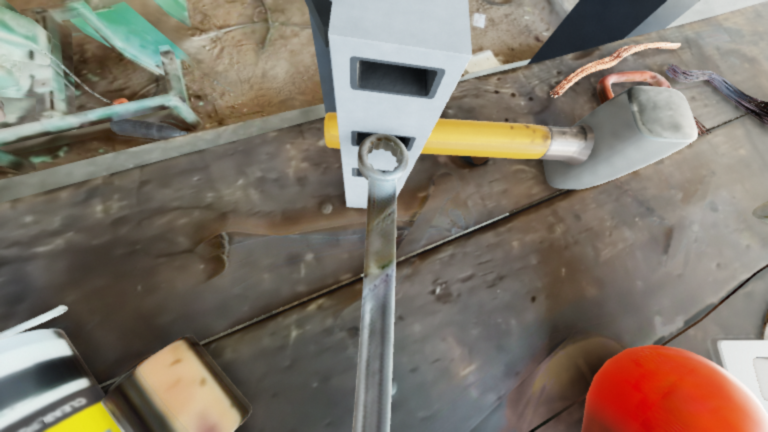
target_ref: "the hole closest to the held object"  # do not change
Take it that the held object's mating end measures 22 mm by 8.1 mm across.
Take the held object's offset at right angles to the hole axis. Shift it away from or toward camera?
Away

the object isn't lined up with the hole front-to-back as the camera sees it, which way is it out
forward, toward the camera

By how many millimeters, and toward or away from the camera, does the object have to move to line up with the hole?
3.5 mm away from the camera.
